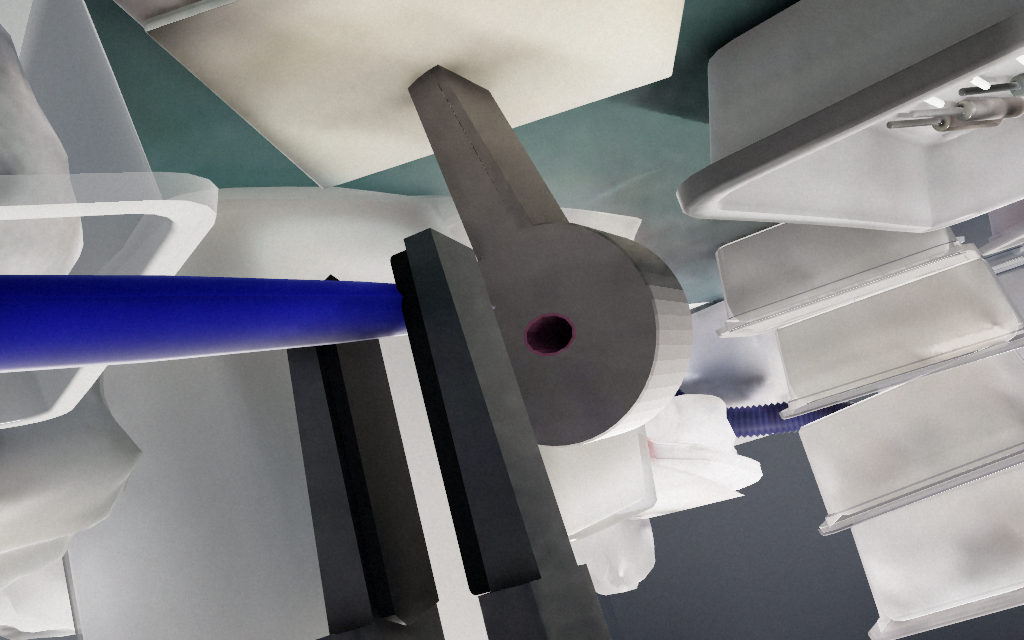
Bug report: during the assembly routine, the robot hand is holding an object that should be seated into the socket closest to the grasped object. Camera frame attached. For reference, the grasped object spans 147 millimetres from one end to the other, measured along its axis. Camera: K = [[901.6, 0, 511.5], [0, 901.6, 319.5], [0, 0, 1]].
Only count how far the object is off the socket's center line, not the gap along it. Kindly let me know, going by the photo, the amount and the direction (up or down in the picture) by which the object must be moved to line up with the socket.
Down, 4.9 mm
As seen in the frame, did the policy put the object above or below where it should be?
Above
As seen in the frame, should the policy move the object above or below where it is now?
Below
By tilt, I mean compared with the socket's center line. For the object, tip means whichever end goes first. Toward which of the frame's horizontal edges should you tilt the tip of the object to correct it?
Toward the bottom edge
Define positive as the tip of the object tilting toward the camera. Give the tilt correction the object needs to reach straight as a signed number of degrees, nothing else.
8
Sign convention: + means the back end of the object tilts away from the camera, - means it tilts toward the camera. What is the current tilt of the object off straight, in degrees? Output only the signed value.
-8
